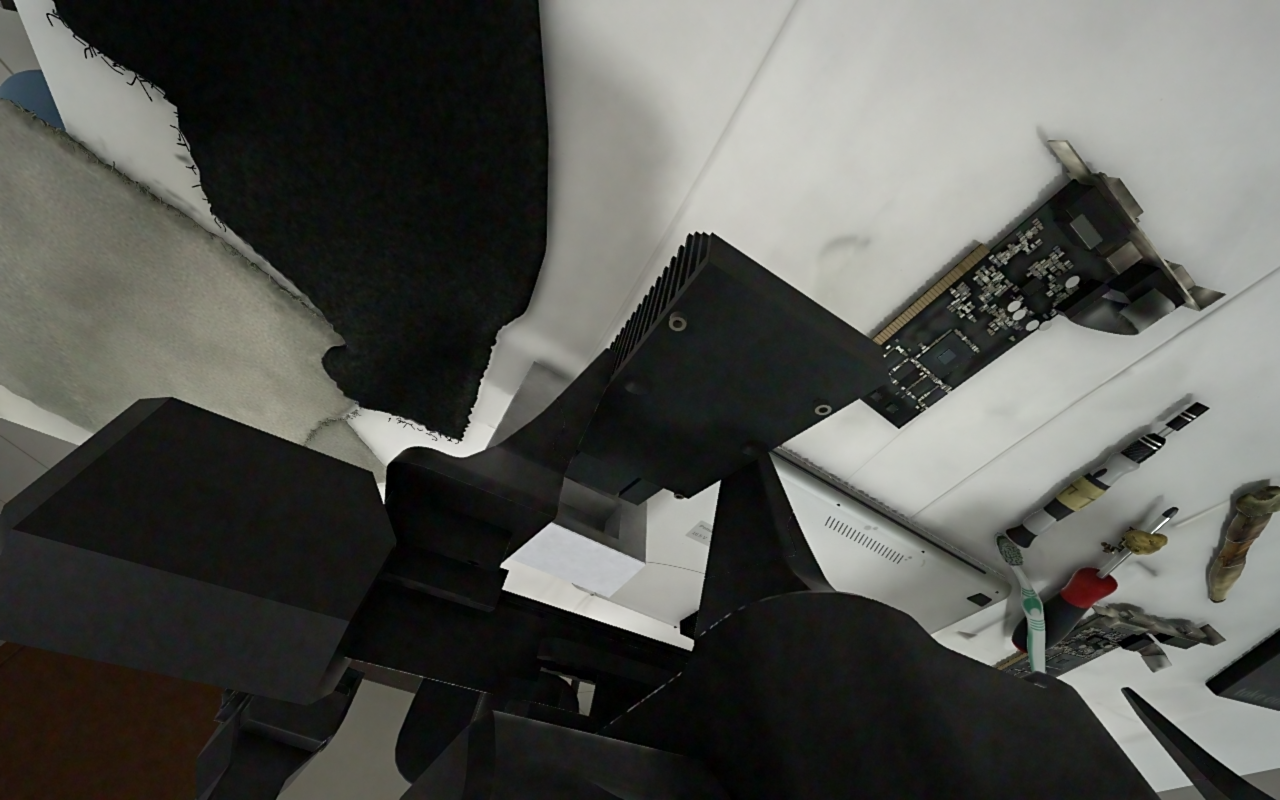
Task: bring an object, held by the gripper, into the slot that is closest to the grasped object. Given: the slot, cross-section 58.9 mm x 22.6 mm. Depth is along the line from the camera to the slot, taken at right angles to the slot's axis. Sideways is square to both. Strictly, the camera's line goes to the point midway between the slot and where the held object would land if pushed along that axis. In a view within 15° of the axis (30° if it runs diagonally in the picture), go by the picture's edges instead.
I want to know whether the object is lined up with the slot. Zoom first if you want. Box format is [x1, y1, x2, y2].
[470, 110, 950, 590]
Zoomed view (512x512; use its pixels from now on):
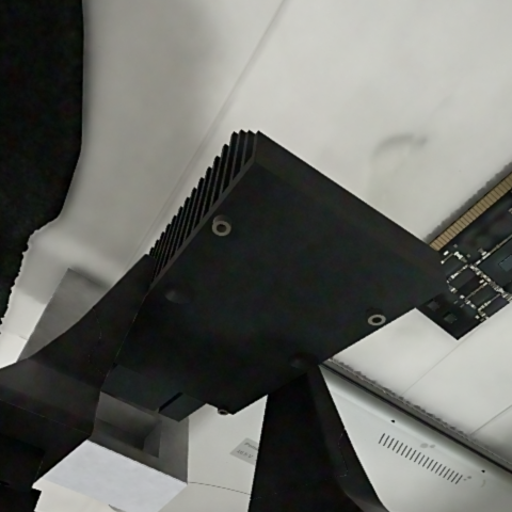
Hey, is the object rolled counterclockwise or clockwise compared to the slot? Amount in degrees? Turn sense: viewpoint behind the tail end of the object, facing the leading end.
counterclockwise, 2 degrees
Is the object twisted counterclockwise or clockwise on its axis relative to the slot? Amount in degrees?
counterclockwise, 2 degrees
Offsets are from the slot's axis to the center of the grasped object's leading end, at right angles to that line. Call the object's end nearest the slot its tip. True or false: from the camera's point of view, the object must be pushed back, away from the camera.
False
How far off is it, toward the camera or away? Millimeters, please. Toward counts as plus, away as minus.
-15.9 mm
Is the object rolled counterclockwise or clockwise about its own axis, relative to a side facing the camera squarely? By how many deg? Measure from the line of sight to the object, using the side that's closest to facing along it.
counterclockwise, 26 degrees
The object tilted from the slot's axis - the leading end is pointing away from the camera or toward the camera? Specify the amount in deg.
away, 17 degrees
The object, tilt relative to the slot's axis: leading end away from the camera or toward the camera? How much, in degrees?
away, 17 degrees
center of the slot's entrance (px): (105, 413)
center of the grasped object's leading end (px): (132, 381)
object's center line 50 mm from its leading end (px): (182, 333)
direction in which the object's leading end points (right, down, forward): [-0.48, 0.51, 0.71]
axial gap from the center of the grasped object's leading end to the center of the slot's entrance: 10.9 mm
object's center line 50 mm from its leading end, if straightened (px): (190, 310)
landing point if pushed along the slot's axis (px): (121, 395)
